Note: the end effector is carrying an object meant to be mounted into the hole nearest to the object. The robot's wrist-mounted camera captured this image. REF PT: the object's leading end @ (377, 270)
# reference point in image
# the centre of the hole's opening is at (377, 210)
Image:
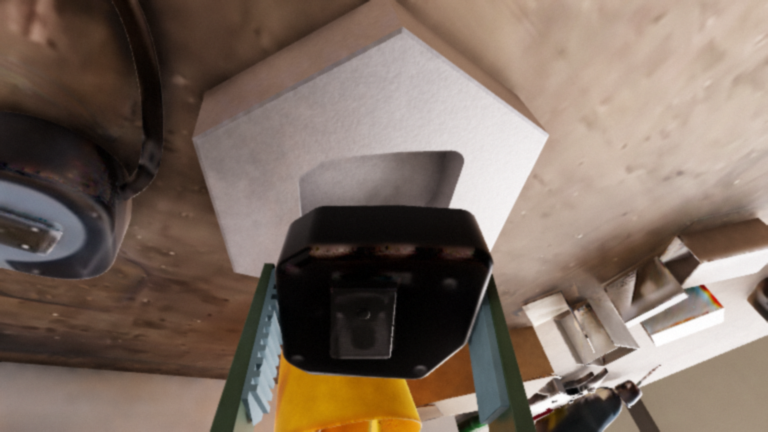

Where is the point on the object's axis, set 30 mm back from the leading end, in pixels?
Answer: (377, 326)
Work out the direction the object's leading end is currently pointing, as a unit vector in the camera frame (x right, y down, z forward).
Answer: [-0.01, -0.55, 0.83]
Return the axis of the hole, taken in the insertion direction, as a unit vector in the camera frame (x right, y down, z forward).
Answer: [-0.17, -0.73, 0.67]
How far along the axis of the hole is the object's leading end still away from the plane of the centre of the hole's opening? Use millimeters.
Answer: 34.9 mm
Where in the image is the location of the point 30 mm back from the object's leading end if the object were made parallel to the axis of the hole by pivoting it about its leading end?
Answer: (390, 336)
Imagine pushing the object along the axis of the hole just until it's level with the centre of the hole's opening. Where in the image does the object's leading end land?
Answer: (365, 212)
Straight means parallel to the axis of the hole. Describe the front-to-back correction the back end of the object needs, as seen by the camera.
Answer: Leaning away from the camera
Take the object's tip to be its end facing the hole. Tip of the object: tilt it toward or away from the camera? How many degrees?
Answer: Toward, 15°
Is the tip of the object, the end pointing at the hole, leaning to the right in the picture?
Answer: Yes
